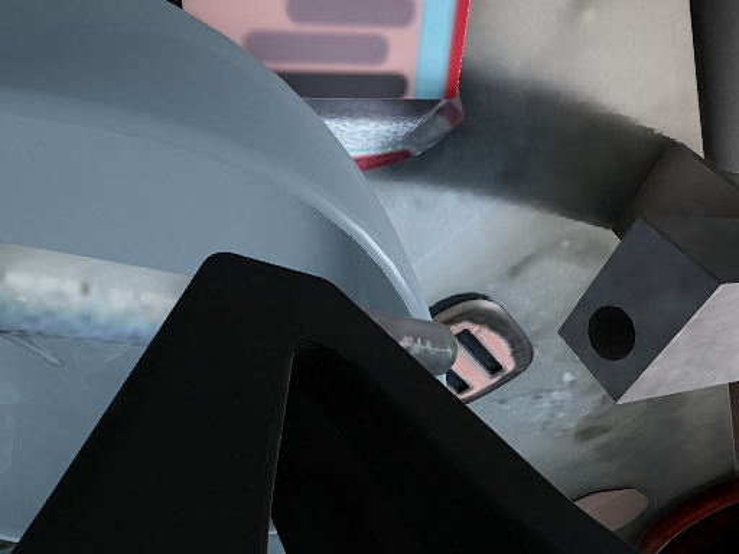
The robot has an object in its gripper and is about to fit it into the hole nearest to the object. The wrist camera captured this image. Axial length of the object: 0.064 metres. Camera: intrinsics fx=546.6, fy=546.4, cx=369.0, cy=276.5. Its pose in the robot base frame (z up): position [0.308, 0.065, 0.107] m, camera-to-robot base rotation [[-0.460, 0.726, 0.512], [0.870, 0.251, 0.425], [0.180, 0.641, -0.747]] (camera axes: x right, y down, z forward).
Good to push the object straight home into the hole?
Not yet. Swing the object's tail end 10° toward the bottom of the picture and 11° further from the camera, pivoting on its leading end. Then guide it straight in.
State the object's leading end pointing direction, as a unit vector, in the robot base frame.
[0.07, 0.98, -0.19]
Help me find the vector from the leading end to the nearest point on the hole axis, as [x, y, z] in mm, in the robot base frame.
[-0.1, 0.0, 0.0]
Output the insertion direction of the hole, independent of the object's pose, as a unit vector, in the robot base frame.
[-0.18, 0.96, -0.21]
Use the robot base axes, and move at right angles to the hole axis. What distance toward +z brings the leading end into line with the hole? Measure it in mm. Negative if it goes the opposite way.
0.0
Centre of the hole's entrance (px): (610, 333)
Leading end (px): (443, 350)
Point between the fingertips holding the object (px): (250, 306)
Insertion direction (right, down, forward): [0.88, -0.02, 0.47]
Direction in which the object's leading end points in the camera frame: [0.78, 0.18, 0.59]
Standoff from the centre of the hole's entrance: 34.4 mm
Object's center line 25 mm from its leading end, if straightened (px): (270, 368)
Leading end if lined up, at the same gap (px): (444, 350)
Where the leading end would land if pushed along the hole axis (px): (610, 333)
